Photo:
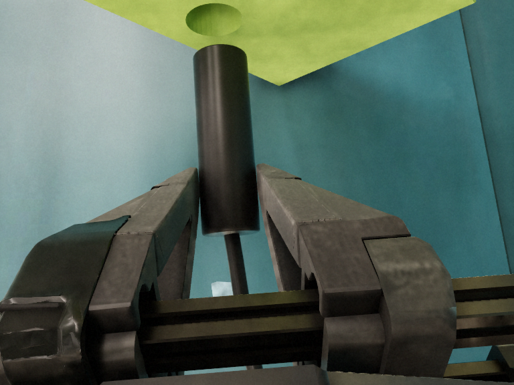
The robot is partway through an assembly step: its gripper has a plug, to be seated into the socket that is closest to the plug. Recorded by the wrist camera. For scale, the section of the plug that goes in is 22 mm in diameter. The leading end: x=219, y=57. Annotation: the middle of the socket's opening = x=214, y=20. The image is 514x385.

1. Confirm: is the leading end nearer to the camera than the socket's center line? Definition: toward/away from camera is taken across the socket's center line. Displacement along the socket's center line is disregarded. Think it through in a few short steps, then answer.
Leading end at x=219, y=57, socket at x=214, y=20
Gap along the axis ≈ 14.4 mm
Pushed straight in, it lands at x=217, y=25
Its miss has a component of 4.6 px further from the camera
Scale that way ≈ 1.39 px/mm
Offset = 4.6 / 1.39 = 3.3 mm
=> no
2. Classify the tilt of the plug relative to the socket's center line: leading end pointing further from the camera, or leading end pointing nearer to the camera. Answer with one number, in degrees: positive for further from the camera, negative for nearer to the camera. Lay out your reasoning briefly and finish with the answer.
Leading end at x=219, y=57
50 mm back along its center line: x=228, y=176
If it were straight, that would be at x=228, y=177
The difference has a component of 0.2 px nearer to the camera
At about 0.57 px/mm, that's 0.2 / 0.57 = 0.4 mm
Its tail end leans asin(0.4 / 50) = 0° that way
=> 0
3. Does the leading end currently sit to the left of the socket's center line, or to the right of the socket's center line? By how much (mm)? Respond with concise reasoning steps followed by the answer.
Leading end at x=219, y=57, socket at x=214, y=20
Gap along the axis ≈ 14.4 mm
Pushed straight in, it lands at x=217, y=25
Its miss has a component of 2.9 px to the right
Scale that way ≈ 2.45 px/mm
Offset = 2.9 / 2.45 = 1.2 mm
=> right, 1.2 mm
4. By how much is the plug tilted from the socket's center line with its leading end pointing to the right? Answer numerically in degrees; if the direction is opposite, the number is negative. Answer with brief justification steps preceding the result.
Leading end at x=219, y=57
50 mm back along its center line: x=228, y=176
If it were straight, that would be at x=228, y=177
The difference has a component of 0.1 px to the left
At about 2.6 px/mm, that's 0.1 / 2.6 = 0.0 mm
Its tail end leans asin(0.0 / 50) = 0° that way
=> 0
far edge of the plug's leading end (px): x=220, y=70
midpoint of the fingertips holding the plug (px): x=227, y=172
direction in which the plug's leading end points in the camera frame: [-0.08, -0.98, 0.19]
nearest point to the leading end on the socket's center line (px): x=216, y=53
